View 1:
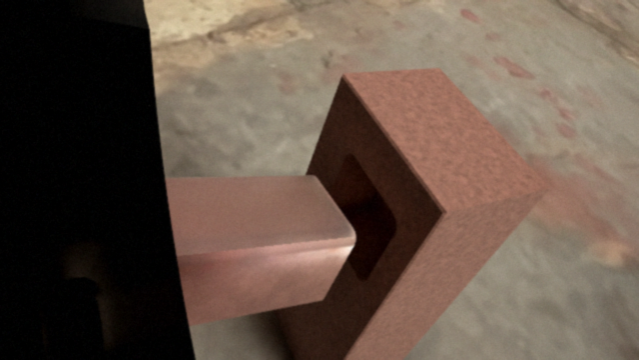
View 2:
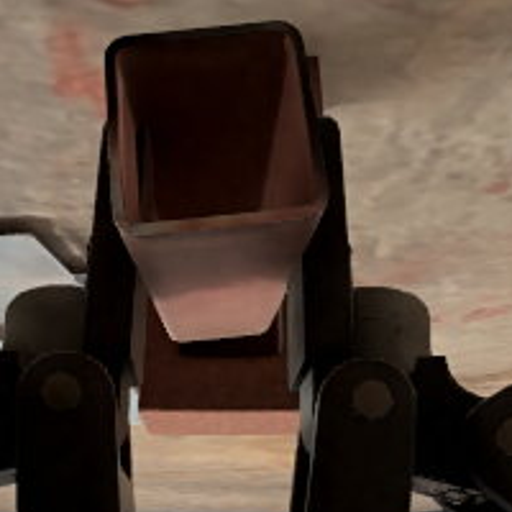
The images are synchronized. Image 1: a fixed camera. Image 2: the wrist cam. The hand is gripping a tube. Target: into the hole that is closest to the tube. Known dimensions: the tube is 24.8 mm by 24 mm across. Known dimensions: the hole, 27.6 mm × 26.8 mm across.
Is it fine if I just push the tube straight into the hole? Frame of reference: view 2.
Not yet. Swing the tube's back end 10° away from the camera, pivoting on its leading end. Twist it 6° clockwise, as seen from its back end. Move the tube 3.2 mm right. Then guide it straight in.
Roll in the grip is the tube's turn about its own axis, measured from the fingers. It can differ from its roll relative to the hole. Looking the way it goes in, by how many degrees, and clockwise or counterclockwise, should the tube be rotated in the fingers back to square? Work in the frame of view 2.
It should be rotated 7° clockwise back to square.
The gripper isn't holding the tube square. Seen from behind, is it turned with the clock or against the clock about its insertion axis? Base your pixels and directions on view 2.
It's turned against the clock.
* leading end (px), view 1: [316, 237]
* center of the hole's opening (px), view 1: [356, 218]
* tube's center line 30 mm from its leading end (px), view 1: [206, 249]
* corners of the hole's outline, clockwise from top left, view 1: [349, 148], [400, 224], [362, 286], [321, 213]
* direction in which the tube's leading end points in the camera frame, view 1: [0.81, -0.02, 0.59]
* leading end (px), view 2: [215, 287]
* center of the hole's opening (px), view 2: [228, 305]
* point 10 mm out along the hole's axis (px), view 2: [228, 292]
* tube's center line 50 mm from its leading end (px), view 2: [214, 239]
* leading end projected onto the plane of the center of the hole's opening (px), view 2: [215, 306]
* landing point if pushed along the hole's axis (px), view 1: [361, 227]
